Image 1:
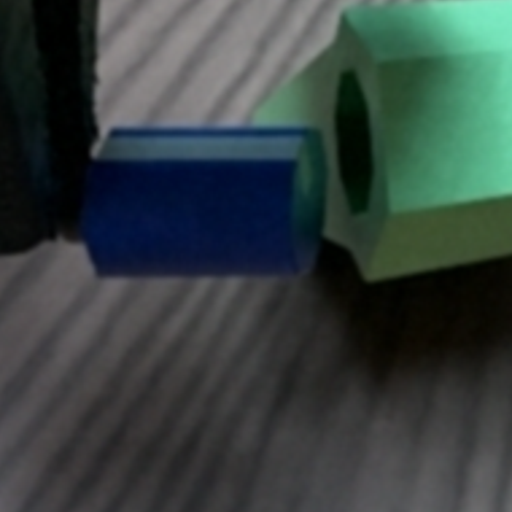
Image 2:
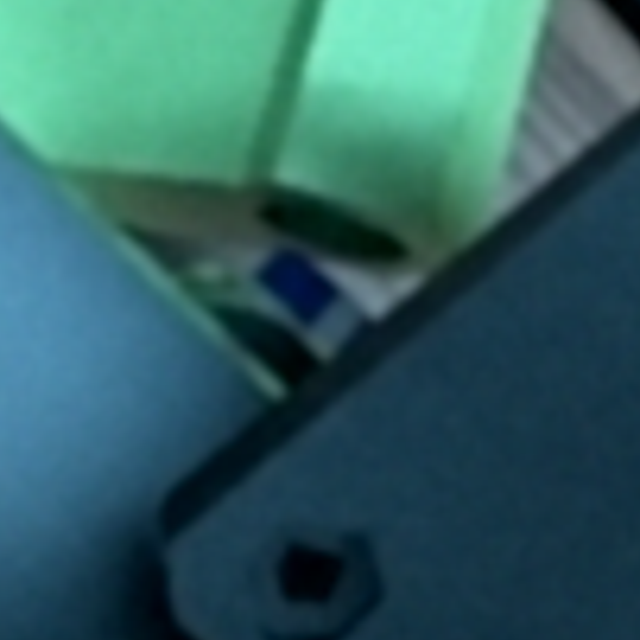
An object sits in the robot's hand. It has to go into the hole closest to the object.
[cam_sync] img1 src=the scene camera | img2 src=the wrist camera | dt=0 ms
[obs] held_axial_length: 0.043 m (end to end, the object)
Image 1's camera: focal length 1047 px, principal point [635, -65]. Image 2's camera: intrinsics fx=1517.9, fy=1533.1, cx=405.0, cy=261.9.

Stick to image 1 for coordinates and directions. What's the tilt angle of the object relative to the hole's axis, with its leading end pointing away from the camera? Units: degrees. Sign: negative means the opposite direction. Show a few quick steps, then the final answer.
If it were straight, the object would be seen about 79° from end-on
It's seen about 104° from end-on
Its tail end leans 104 - 79 = 25° further from the camera, so its leading end points nearer to the camera
Final answer: -25
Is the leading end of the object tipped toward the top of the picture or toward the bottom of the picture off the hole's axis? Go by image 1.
down
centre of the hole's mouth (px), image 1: [352, 141]
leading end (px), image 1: [310, 198]
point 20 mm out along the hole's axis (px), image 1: [175, 164]
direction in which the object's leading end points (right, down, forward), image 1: [1.00, 0.01, 0.06]
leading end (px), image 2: [336, 294]
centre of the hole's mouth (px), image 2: [333, 233]
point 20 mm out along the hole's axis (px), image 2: [285, 405]
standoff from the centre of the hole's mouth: 5.4 mm
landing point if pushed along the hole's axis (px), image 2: [349, 251]
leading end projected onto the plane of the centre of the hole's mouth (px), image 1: [355, 192]
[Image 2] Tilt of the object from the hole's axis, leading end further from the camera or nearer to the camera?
nearer
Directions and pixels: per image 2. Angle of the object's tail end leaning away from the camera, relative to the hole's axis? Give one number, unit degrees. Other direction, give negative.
+5
